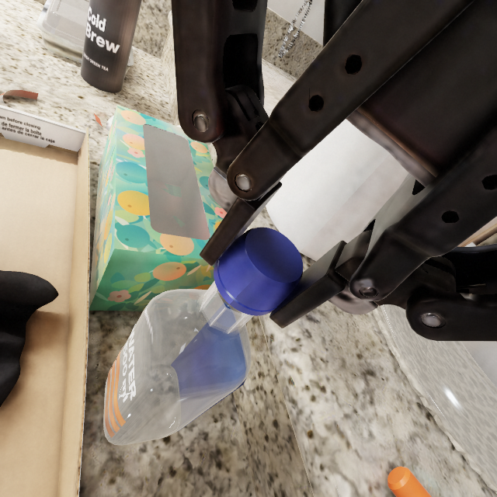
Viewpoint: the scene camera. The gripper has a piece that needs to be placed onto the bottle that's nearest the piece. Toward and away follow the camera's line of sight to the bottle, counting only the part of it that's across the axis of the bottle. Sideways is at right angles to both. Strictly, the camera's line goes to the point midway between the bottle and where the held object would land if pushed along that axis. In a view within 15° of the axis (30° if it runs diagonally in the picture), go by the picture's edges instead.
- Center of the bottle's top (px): (238, 293)
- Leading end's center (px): (247, 281)
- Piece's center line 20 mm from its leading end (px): (272, 255)
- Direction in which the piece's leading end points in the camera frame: [-0.47, 0.57, 0.68]
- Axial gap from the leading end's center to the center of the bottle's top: 19 mm
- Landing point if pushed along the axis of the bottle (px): (227, 305)
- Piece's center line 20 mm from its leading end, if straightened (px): (273, 252)
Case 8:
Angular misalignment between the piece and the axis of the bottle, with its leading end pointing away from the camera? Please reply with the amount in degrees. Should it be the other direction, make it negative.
4
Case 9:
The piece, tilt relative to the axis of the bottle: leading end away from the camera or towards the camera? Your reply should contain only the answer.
Away
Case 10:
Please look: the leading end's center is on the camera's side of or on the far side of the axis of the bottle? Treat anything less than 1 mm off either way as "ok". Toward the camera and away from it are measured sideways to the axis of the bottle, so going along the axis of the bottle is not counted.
Camera's side
